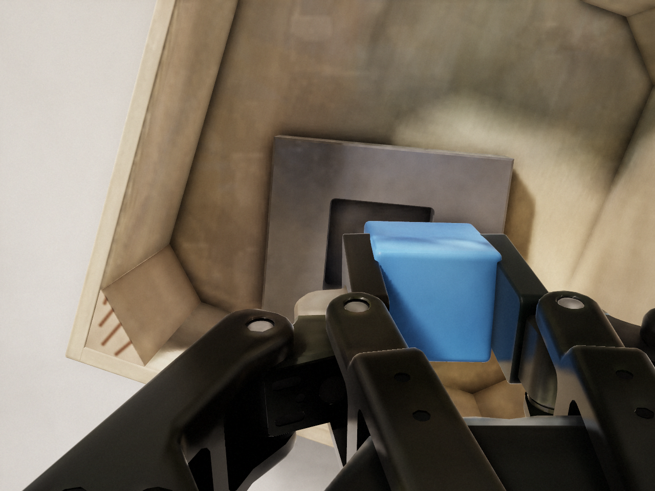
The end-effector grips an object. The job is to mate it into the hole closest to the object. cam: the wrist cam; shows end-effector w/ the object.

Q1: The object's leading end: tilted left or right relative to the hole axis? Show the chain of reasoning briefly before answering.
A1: Leading end at [414, 269]
20 mm back along its center line: [428, 295]
If it were straight, that would be at [420, 288]
The difference has a component of 7.7 px right
At about 4.1 px/mm, that's 7.7 / 4.1 = 1.9 mm
Its back end leans asin(1.9 / 20) = 5° that way, so its leading end points left
=> Left
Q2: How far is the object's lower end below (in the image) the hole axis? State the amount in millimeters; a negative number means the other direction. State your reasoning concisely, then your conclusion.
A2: Leading end at [414, 269], hole at [377, 251]
Gap along the axis ≈ 11.8 mm
Pushed straight in, it lands at [412, 260]
Its miss has a component of 8.9 px toward the bottom of the picture
Scale that way ≈ 3.35 px/mm
Offset = 8.9 / 3.35 = 2.7 mm
=> 2.7
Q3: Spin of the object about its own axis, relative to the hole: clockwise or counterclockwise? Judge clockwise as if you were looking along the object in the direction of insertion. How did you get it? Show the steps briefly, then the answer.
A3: Across its leading end, its midline runs from [361, 268] to [467, 271]
Matched to the hole, that would run from [361, 266] to [467, 273]
So it's rolled about 3° counterclockwise
=> Counterclockwise
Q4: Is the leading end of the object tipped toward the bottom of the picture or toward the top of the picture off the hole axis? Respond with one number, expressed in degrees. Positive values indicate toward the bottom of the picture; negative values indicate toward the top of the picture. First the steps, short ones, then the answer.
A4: Leading end at [414, 269]
20 mm back along its center line: [428, 295]
If it were straight, that would be at [420, 288]
The difference has a component of 6.5 px toward the bottom of the picture
At about 3.93 px/mm, that's 6.5 / 3.93 = 1.7 mm
Its back end leans asin(1.7 / 20) = 5° that way, so its leading end points toward the top of the picture
=> -5
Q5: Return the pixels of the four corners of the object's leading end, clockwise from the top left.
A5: [364, 219], [472, 222], [463, 317], [359, 315]
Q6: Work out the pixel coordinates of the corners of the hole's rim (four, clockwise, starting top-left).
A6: [330, 197], [435, 207], [423, 303], [322, 292]
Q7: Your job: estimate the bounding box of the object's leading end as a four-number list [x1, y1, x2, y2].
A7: [359, 219, 472, 317]
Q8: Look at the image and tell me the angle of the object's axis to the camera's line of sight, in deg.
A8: 21
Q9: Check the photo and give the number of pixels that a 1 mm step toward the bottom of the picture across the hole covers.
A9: 3.3
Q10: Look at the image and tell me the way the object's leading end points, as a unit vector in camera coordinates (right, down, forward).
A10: [-0.04, -0.28, 0.96]
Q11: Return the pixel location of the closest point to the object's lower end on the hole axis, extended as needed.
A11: [378, 259]
